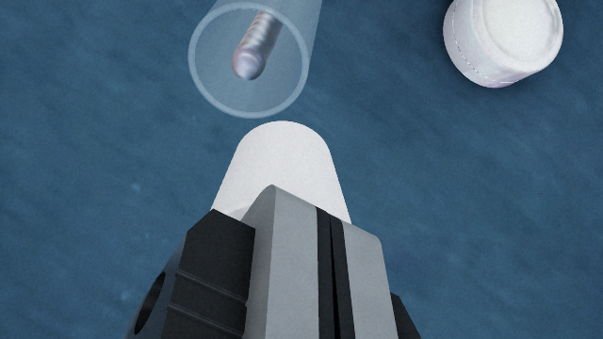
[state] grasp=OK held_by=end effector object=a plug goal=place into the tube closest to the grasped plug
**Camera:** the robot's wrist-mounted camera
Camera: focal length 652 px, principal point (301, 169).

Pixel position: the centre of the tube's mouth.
(247, 63)
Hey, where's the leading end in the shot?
(283, 161)
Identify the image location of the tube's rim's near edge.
(261, 12)
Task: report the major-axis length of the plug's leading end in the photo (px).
98 px
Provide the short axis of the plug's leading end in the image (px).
83 px
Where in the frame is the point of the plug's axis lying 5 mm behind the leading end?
(282, 179)
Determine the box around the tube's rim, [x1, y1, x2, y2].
[194, 10, 301, 113]
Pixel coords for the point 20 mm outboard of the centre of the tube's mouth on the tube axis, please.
(228, 109)
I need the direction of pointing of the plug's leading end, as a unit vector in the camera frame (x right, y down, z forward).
[0.00, -0.53, 0.85]
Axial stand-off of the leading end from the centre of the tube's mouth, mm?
17.0 mm
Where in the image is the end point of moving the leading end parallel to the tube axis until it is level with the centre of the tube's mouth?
(291, 118)
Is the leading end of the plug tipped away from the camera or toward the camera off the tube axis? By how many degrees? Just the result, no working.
Toward, 2°
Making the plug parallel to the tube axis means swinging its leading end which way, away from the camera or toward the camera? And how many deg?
Away, 2°
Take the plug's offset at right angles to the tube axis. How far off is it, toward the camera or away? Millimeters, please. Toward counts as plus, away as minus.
-7.4 mm
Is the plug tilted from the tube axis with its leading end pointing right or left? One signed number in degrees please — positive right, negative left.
-5
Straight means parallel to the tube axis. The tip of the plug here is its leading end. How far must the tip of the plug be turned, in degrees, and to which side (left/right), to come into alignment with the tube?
5 degrees, right
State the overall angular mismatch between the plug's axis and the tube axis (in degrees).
5°
